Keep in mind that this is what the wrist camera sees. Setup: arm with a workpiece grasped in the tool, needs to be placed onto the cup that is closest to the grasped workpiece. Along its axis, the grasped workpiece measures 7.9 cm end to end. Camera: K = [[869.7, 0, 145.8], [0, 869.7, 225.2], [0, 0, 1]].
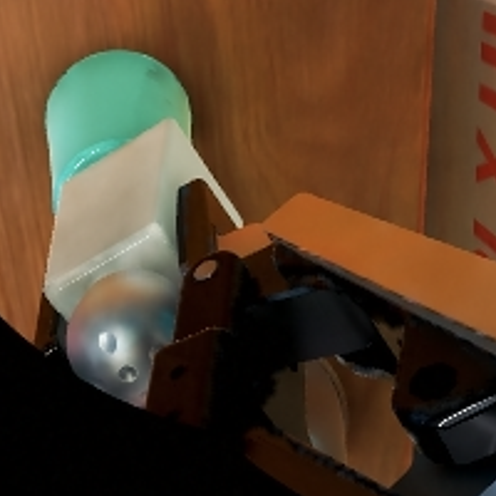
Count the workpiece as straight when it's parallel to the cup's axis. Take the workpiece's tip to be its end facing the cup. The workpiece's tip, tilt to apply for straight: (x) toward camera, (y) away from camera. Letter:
x
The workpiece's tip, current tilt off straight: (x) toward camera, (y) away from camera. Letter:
y
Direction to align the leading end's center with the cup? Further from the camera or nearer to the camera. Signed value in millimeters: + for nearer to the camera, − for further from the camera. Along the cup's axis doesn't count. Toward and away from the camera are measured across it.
-3.0
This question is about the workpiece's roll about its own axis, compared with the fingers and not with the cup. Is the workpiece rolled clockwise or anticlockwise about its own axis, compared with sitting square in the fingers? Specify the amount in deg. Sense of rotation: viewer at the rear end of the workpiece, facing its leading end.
Anticlockwise, 1°
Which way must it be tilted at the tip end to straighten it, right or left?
left
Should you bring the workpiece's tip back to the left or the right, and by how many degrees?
The left, 7°
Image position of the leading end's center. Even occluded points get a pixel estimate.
(152, 203)
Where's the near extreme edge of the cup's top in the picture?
(117, 142)
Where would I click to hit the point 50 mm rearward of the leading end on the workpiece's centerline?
(139, 296)
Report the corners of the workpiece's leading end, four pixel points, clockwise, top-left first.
(59, 183), (171, 113), (244, 222), (134, 284)
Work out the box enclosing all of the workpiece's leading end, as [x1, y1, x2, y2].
[59, 113, 244, 284]
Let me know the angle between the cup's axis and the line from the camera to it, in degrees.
26°
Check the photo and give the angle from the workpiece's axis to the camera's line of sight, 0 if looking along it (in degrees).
23°
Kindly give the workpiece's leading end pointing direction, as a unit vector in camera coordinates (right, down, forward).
[0.06, -0.41, 0.91]
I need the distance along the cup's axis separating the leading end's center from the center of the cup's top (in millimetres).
5.2 mm
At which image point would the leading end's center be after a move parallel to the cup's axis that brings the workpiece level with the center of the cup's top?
(151, 194)
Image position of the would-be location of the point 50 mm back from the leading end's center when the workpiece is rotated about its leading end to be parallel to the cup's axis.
(167, 305)
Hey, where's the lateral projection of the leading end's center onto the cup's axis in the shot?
(126, 216)
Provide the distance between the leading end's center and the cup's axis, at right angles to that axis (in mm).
7.9 mm
